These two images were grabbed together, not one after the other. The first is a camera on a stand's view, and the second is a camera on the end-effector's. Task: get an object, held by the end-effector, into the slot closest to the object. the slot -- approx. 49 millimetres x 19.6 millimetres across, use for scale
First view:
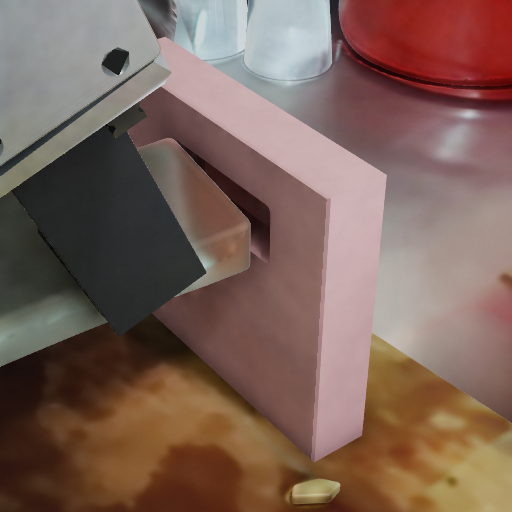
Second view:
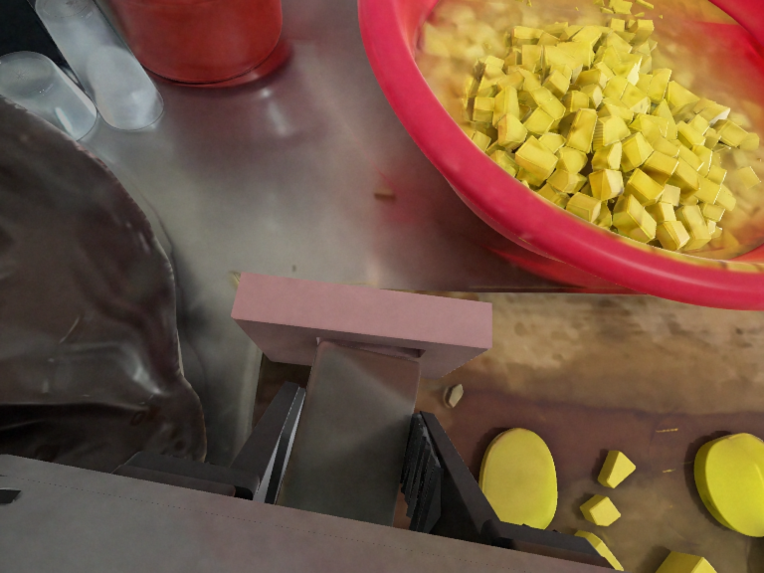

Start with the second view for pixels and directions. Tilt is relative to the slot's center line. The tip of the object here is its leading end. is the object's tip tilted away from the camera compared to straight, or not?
no
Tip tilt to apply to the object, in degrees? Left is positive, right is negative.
+6°
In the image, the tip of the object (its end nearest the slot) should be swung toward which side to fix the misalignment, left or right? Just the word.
left
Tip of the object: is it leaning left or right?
Right.
